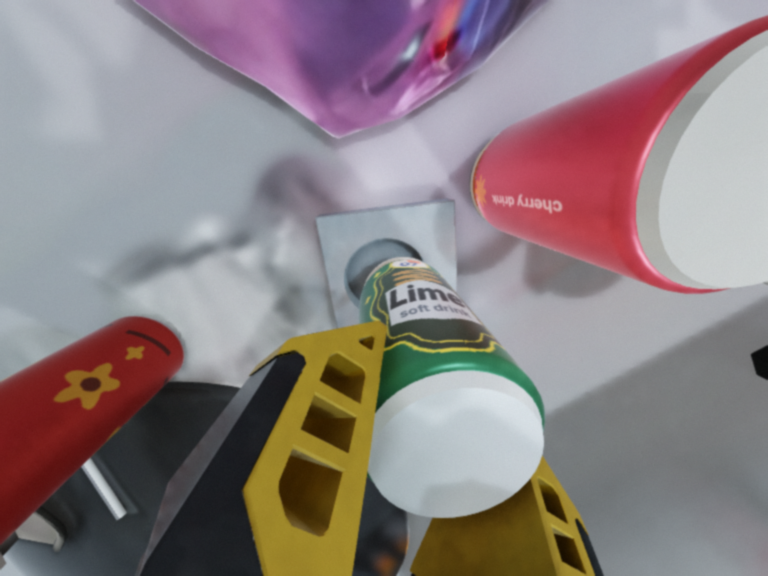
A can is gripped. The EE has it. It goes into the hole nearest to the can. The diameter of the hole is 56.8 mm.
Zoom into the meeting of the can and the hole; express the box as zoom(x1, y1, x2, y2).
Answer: zoom(210, 206, 580, 576)
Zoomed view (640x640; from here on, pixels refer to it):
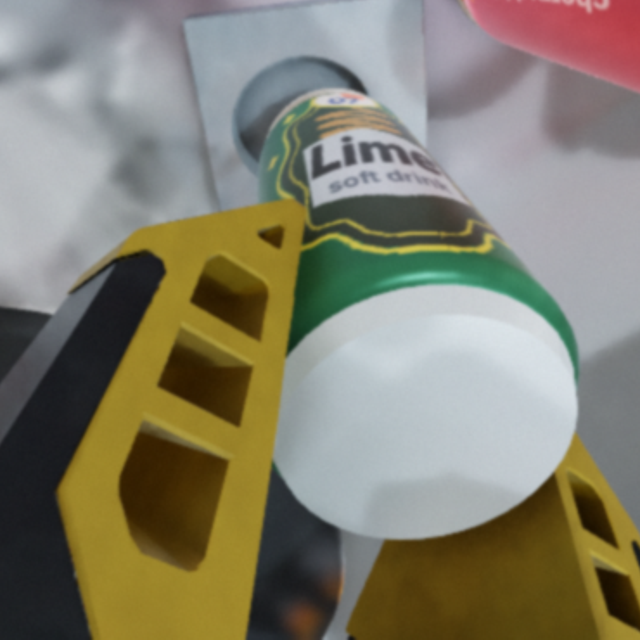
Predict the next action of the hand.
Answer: Move the can 8.5 mm left and 11.2 mm towards the camera. Then guide it straight in.
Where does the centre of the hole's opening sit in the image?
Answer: x=304, y=128
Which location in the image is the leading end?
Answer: x=332, y=153
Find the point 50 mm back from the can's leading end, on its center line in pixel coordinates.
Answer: x=353, y=215
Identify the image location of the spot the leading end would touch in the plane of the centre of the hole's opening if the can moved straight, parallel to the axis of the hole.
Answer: x=331, y=149
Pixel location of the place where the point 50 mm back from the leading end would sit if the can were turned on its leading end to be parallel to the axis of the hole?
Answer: x=350, y=216
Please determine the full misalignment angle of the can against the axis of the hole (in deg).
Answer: 1°
